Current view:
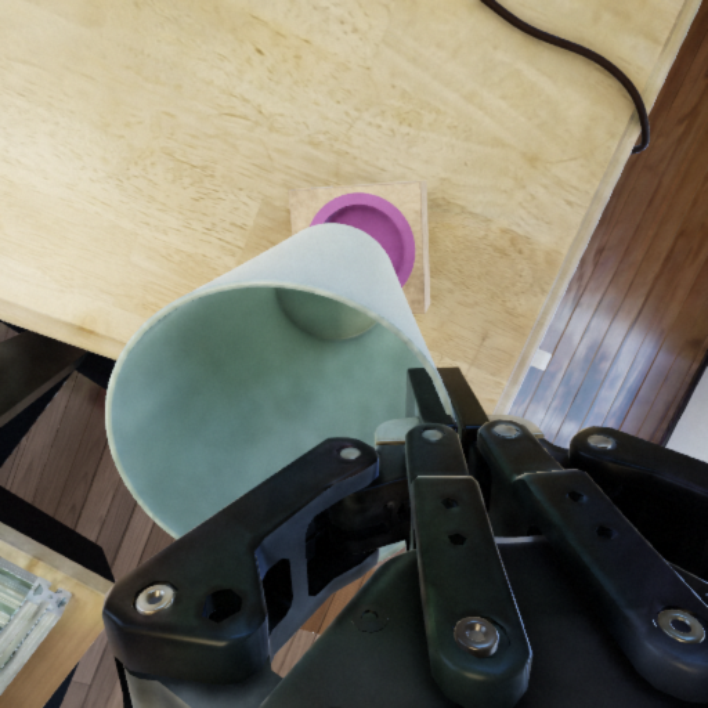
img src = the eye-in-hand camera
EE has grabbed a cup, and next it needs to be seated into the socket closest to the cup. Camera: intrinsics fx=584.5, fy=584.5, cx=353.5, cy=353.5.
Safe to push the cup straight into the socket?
No. Tilt the cup's rear end 9 degrees to the left and 7 degrees toward the top of the picture, pivoting on its leading end. Move the cup 24.4 mm to the left and 8.8 mm toward the bottom of the picture. Then slide it straight in.
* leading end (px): (333, 284)
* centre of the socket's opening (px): (359, 250)
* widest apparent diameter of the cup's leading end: 124 px
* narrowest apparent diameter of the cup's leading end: 116 px
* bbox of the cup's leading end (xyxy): [272, 222, 395, 340]
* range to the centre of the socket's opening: 42.4 cm

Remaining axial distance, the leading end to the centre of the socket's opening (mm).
Can't tell exactly at this size: roughly 125 to 169 mm. A closer look would help.
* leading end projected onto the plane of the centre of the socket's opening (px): (393, 239)
